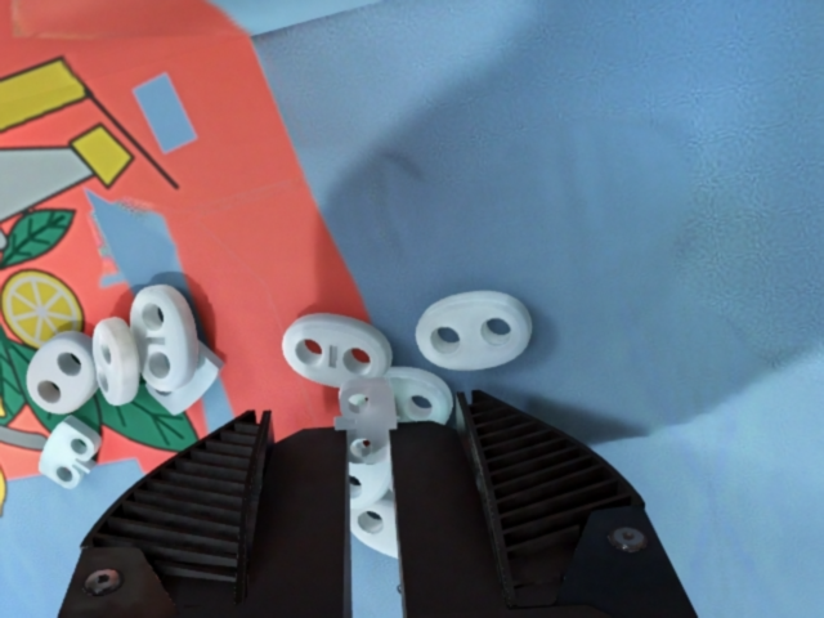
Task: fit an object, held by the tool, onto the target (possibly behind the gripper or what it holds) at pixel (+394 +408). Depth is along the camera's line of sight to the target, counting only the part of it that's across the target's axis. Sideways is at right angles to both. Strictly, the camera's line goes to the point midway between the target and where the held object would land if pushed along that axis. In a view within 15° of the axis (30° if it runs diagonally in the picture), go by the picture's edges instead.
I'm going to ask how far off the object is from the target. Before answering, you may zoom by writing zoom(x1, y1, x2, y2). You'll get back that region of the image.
zoom(220, 270, 470, 520)
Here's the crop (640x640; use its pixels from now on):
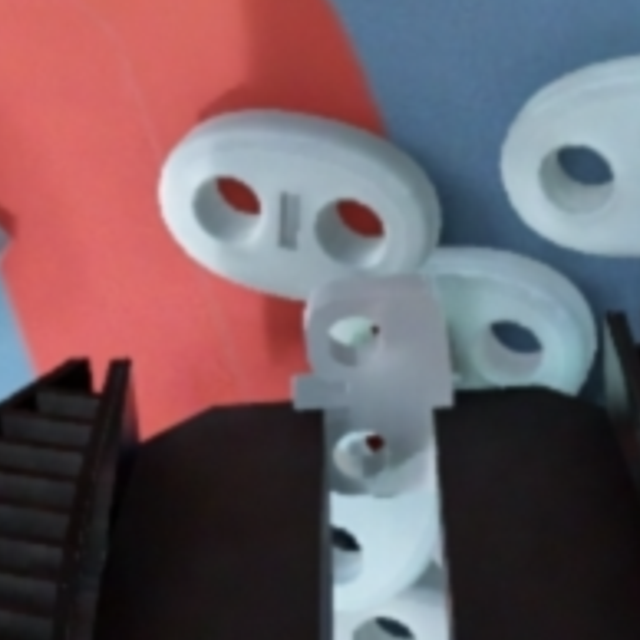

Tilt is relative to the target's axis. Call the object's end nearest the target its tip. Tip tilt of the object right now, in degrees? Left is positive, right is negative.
+17°

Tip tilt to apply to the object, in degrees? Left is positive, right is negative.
-17°

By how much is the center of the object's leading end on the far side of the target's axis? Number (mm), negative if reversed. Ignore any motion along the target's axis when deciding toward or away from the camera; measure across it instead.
2

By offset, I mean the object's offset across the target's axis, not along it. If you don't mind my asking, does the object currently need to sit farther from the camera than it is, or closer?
closer

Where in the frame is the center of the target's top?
(446, 354)

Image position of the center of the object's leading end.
(372, 376)

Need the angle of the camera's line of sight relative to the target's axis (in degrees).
34

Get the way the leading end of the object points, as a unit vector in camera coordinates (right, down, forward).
[-0.07, -0.42, 0.91]

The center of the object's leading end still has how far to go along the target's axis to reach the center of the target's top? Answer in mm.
5 mm

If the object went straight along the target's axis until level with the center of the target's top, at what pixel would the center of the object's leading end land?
(388, 347)

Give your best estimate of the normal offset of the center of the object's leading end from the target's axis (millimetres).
5
